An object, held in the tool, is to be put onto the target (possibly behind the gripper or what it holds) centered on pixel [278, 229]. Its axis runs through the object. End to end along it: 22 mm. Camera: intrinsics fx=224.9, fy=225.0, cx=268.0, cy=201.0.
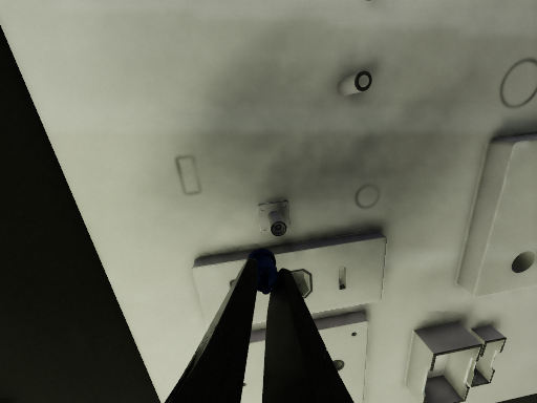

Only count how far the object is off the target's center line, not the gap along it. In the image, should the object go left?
No

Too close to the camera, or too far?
Too far.
